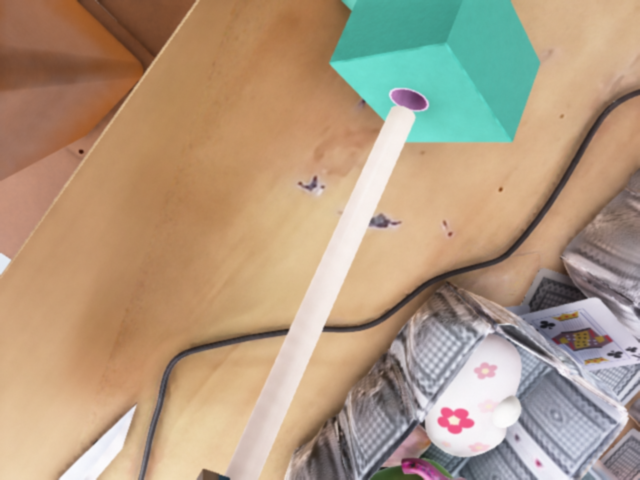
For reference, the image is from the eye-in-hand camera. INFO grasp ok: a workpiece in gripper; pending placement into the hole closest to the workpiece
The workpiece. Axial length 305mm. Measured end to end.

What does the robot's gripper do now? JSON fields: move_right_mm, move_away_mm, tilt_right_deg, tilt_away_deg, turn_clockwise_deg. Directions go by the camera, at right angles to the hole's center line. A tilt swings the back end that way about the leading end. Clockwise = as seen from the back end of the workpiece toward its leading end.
{"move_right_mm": 0.1, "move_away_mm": 0.6, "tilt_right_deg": 1, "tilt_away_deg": 6, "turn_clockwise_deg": 0}
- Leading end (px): (402, 113)
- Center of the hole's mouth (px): (408, 100)
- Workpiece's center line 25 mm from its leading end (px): (381, 165)
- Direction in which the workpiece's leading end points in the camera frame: [0.39, -0.88, 0.27]
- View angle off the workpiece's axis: 57°
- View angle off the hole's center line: 61°
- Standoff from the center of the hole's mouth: 6.9 mm
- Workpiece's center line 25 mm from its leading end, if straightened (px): (381, 168)
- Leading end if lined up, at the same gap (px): (402, 114)
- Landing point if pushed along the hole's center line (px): (408, 99)
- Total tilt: 6°
